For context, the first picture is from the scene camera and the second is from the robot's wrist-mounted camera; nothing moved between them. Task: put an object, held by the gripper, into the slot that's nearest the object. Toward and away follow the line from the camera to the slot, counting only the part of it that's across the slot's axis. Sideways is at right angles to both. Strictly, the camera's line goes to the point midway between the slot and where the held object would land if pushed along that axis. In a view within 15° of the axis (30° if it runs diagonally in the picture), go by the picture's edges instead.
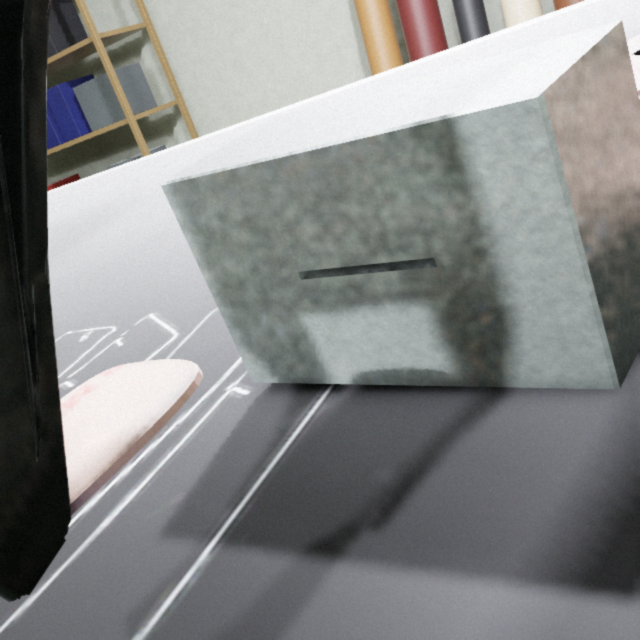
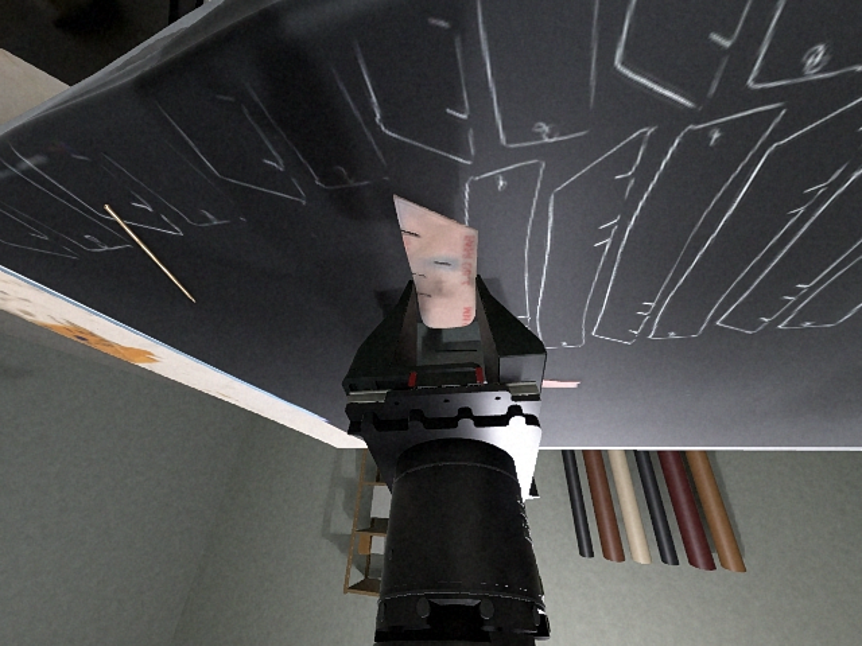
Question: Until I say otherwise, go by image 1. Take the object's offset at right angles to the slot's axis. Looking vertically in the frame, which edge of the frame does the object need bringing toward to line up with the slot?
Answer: The bottom edge
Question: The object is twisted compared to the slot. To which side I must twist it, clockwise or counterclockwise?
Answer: Clockwise
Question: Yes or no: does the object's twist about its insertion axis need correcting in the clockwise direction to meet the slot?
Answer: Yes
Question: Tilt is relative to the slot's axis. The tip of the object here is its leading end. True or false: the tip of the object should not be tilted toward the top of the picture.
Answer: True
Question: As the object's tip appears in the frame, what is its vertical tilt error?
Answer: Tip tilted up
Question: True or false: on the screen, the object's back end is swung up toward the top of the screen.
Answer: False
